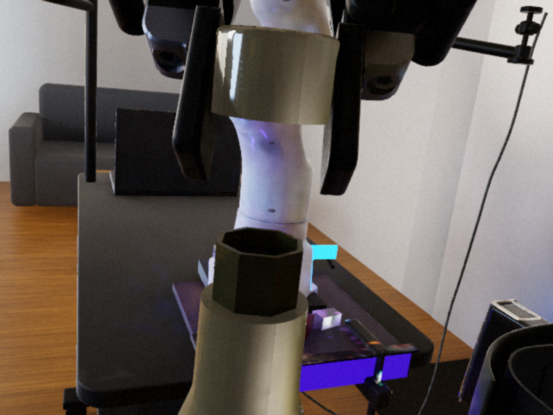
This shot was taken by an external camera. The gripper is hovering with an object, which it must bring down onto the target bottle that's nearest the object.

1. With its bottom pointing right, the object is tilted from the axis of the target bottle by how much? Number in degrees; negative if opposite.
0.1
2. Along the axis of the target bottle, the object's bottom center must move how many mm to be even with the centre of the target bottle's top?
34.9 mm
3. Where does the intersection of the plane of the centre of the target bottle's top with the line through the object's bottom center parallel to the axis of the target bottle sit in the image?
[258, 247]
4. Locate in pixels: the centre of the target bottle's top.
[260, 241]
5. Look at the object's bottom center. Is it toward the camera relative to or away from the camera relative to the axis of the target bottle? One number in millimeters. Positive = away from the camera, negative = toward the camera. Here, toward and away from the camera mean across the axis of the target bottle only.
-5.0
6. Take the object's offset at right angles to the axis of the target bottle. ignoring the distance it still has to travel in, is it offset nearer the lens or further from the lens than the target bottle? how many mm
nearer the lens, 5.0 mm
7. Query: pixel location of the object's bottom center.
[270, 115]
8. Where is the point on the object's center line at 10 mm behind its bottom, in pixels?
[274, 74]
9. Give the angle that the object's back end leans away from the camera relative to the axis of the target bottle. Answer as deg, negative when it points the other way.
0.0
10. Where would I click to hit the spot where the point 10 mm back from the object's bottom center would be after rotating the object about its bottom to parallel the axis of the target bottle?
[274, 74]
